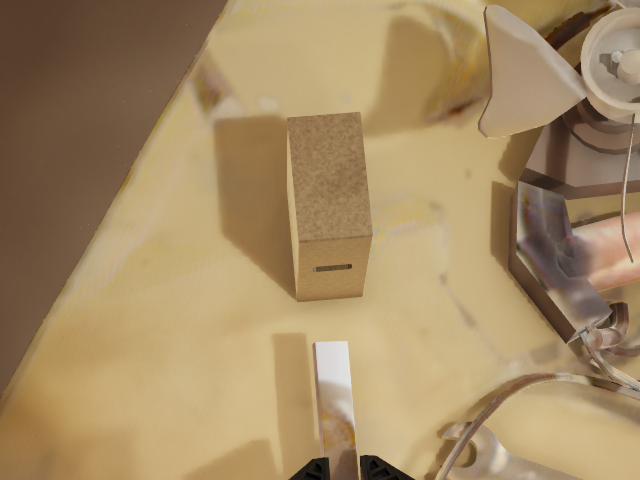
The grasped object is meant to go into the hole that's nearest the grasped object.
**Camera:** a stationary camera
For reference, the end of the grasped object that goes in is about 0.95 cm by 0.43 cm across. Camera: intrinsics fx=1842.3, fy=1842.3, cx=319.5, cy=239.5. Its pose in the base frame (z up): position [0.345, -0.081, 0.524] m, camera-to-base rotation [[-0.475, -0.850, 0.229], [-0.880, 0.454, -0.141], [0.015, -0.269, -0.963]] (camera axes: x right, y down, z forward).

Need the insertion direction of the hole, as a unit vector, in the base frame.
[0.92, -0.39, 0.00]
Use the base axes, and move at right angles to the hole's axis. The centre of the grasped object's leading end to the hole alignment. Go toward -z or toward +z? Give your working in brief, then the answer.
Move to the right ≈ 2.6 mm, along [-0.39, -0.92, 0.04]
Move further from the camera ≈ -2.8 mm, along [-0.02, -0.04, -1.00]
z: 2.6 × 0.04 + -2.8 × -1.0 = 2.9 mm
=> +z
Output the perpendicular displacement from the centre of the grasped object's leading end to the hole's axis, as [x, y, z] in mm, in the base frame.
[-1.0, -2.3, 2.9]
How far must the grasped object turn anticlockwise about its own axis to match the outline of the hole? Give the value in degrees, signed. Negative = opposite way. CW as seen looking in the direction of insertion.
11
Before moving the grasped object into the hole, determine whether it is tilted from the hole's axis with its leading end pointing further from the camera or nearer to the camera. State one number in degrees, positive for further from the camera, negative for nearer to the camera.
-1
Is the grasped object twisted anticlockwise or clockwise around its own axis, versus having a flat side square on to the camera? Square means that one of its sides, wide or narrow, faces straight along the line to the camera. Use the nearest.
Clockwise
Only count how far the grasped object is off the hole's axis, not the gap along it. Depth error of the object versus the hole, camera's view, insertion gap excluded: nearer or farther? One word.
farther
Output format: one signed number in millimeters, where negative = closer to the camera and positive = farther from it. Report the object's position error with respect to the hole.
2.8
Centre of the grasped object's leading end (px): x=329, y=343
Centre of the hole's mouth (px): x=332, y=268
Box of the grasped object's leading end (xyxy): [311, 340, 348, 345]
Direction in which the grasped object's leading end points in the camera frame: [-0.08, -0.96, 0.26]
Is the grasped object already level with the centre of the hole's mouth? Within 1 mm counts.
No
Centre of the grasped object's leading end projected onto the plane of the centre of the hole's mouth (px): x=323, y=271
